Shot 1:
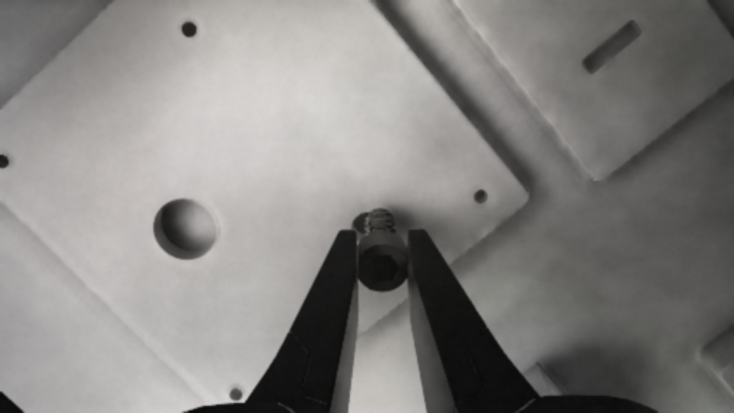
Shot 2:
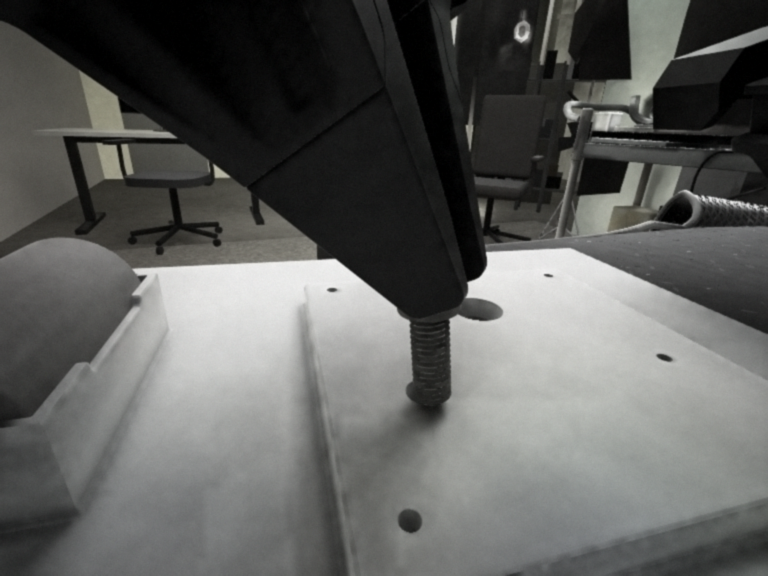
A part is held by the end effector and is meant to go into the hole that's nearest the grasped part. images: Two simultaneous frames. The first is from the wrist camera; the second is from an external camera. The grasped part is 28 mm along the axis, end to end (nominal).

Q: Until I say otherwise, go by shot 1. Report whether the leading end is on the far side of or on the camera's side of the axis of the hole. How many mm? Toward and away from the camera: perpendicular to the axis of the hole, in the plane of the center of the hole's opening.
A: Camera's side, 2.3 mm
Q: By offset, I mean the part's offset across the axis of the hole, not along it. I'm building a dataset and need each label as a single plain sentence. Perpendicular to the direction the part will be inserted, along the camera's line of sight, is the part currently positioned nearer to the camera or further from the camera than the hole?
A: It is positioned nearer to the camera.
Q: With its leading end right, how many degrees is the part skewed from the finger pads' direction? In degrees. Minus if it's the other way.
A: 0
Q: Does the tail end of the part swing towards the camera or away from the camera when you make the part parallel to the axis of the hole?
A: Towards
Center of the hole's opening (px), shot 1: (368, 228)
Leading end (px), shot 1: (379, 221)
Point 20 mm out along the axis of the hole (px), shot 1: (369, 251)
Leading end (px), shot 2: (432, 395)
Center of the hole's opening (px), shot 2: (425, 391)
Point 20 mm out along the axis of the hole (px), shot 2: (432, 313)
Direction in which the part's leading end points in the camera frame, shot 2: [0.08, 0.94, 0.34]
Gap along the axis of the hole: 2.0 mm
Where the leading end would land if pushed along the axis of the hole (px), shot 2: (431, 402)
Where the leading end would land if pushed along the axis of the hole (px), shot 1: (378, 219)
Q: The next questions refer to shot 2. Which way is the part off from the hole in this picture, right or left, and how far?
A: Right, 1.7 mm
